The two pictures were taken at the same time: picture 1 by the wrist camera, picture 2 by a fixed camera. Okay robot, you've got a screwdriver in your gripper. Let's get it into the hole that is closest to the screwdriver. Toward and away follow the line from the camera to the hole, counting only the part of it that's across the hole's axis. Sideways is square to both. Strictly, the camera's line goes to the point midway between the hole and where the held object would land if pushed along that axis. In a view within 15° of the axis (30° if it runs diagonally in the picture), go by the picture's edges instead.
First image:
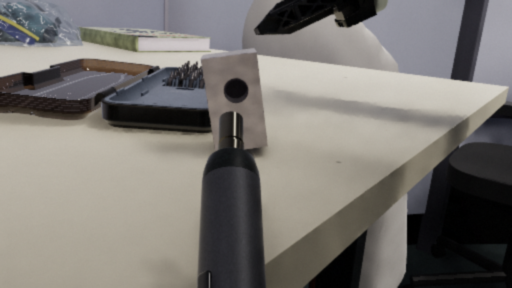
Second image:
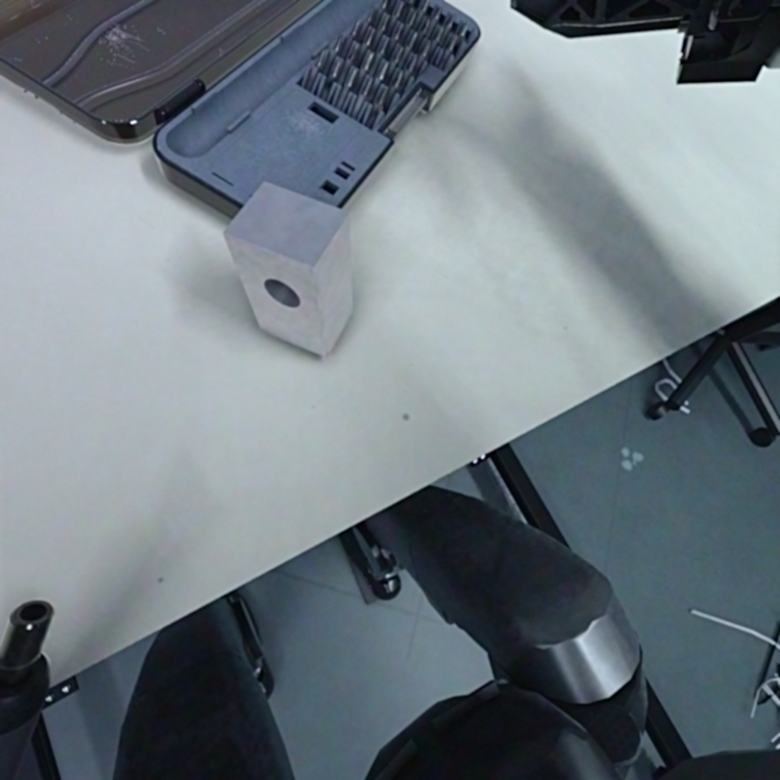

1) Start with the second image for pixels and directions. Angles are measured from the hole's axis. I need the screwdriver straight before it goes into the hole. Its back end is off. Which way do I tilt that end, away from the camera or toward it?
Toward the camera.

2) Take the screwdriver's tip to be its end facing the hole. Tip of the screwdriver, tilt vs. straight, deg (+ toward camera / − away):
32°

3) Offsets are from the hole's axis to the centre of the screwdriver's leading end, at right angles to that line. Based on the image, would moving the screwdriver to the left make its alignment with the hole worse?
Yes

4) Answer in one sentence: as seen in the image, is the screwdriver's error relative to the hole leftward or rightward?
Its error is leftward.

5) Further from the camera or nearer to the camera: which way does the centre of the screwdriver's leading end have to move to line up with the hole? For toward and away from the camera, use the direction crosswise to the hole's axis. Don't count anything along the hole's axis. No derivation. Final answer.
Further

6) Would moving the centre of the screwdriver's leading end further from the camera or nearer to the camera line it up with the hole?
Further
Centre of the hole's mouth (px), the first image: (236, 90)
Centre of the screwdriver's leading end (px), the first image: (231, 118)
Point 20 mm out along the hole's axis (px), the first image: (236, 97)
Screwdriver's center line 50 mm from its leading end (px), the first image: (231, 270)
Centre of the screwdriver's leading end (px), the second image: (33, 612)
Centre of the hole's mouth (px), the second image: (282, 293)
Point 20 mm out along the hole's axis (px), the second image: (251, 340)
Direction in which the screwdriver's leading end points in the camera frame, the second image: [0.43, -0.89, -0.17]
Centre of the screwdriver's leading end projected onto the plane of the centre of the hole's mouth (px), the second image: (270, 273)
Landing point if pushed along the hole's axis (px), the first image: (229, 75)
